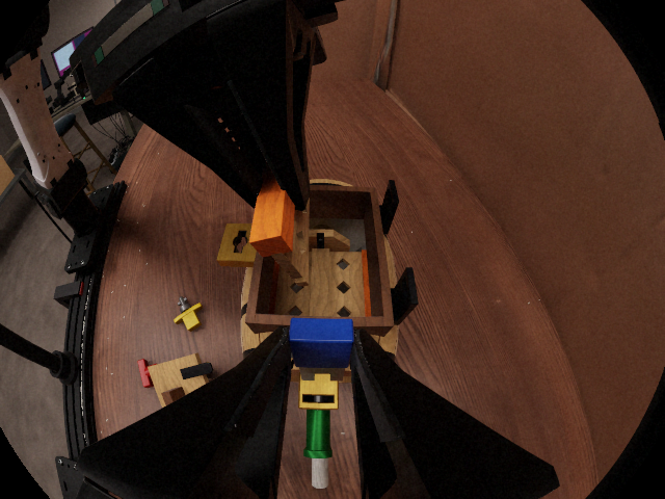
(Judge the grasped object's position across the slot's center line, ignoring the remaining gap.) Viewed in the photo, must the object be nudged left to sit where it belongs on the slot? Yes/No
Yes

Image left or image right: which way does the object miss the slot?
Image right

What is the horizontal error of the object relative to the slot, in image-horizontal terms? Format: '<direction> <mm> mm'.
right 1.9 mm

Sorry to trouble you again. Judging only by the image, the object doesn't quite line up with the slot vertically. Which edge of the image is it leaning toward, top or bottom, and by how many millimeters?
Top, 9.7 mm

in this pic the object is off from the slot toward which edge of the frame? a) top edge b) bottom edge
a

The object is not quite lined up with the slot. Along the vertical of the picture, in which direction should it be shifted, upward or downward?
Downward

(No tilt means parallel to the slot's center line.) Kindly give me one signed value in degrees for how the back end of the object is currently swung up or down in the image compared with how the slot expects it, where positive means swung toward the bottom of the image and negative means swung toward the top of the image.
-15°
